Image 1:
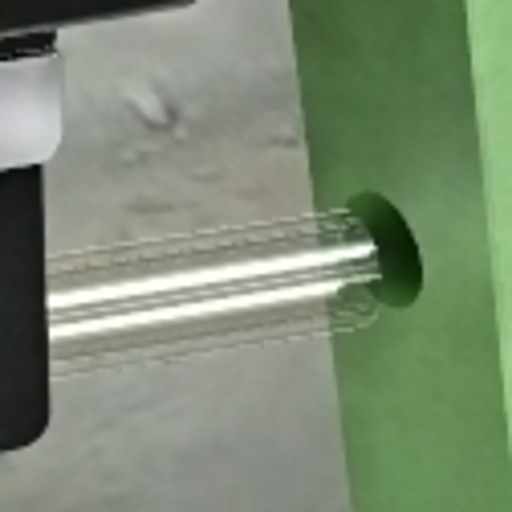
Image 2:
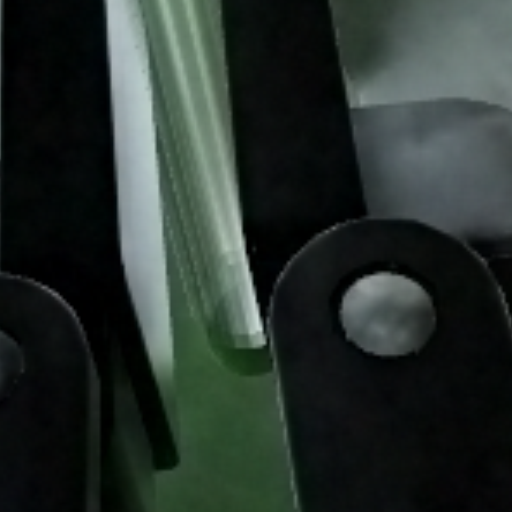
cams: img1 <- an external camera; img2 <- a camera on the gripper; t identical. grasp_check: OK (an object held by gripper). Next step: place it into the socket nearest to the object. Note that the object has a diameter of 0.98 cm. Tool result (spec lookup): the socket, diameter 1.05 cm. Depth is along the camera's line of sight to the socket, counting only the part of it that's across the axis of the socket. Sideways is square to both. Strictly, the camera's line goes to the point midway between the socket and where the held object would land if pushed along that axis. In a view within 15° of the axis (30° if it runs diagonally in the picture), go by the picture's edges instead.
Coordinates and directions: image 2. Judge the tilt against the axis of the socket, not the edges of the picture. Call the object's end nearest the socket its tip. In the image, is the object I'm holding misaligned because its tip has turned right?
No
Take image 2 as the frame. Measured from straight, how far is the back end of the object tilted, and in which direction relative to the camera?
11.3°, toward the camera
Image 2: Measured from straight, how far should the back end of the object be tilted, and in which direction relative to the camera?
11.3°, away from the camera
